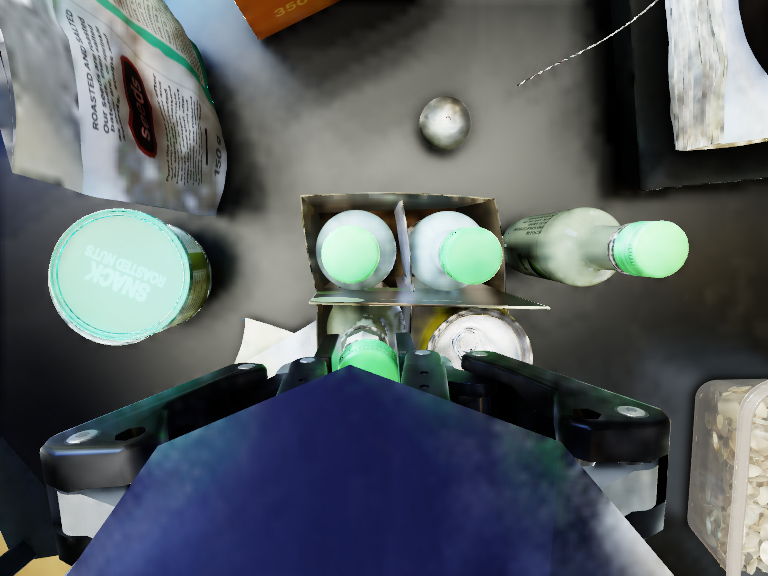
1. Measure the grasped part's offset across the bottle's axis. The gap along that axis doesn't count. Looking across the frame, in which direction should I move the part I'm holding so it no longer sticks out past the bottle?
To the left.
